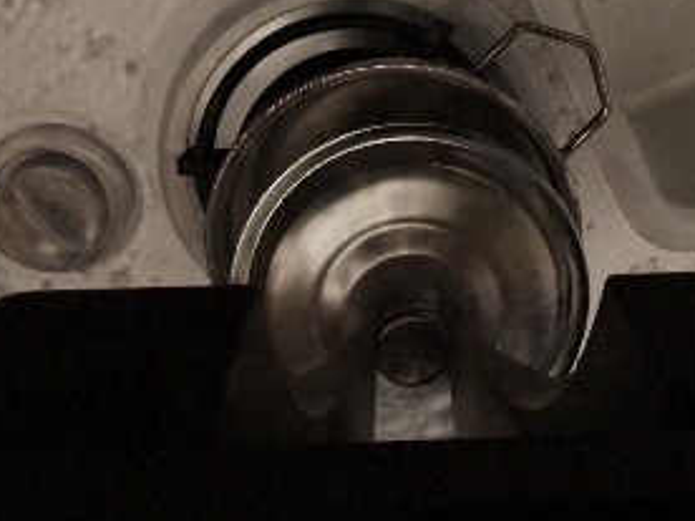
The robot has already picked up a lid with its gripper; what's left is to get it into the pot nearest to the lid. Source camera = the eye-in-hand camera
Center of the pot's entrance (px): [394, 244]
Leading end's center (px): [410, 296]
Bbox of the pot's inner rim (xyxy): [211, 70, 575, 403]
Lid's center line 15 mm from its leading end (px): [411, 333]
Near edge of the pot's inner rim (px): [390, 69]
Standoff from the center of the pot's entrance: 7 mm
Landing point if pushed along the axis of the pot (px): [409, 277]
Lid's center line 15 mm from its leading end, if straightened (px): [412, 339]
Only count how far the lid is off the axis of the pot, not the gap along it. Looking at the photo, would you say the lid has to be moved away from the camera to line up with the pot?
No
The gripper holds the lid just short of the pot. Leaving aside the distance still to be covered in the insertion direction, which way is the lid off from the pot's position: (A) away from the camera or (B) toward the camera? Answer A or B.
A
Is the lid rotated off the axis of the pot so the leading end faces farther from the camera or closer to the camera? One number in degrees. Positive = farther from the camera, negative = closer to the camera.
5
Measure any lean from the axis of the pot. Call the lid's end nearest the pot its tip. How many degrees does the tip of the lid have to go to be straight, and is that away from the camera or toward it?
5°, toward the camera
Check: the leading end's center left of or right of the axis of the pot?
Right
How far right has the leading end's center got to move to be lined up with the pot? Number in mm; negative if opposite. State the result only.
-4
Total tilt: 5 degrees
